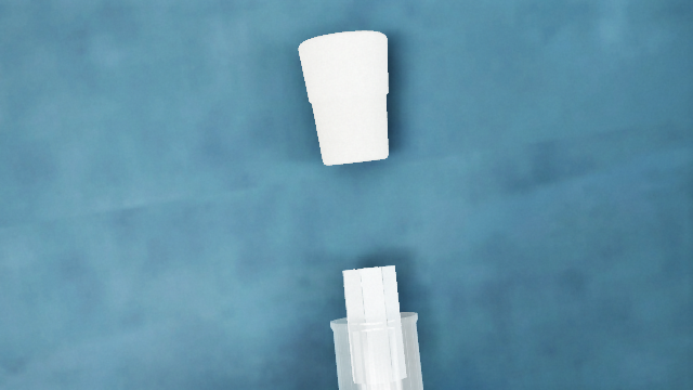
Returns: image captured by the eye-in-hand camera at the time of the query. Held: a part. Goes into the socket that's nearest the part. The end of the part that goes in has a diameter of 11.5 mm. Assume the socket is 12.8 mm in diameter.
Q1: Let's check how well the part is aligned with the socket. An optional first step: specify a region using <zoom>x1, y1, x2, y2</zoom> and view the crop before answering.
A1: <zoom>160, 60, 490, 390</zoom>
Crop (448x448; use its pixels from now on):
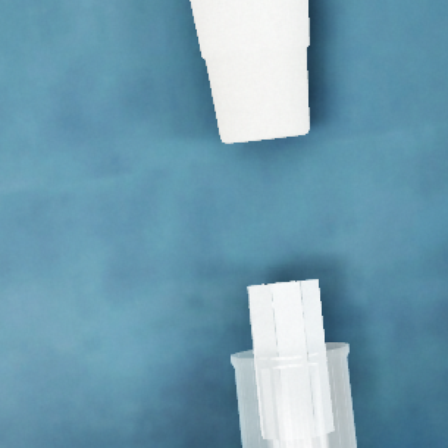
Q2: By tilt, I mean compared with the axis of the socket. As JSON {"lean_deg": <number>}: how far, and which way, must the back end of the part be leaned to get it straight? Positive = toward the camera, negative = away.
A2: {"lean_deg": -10}
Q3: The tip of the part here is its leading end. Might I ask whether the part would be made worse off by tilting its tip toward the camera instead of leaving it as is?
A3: No
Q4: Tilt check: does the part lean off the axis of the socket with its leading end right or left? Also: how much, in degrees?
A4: Right, 1 degree
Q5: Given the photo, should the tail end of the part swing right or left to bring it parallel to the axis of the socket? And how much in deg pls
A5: Right, 1 degree
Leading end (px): (282, 282)
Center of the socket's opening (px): (265, 138)
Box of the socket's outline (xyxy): [226, 133, 304, 142]
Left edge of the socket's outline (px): (226, 142)
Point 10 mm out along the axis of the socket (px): (272, 198)
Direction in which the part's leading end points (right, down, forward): [-0.10, -0.99, 0.11]
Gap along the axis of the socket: 24.2 mm
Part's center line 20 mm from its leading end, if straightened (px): (295, 400)
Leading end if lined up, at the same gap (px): (282, 282)
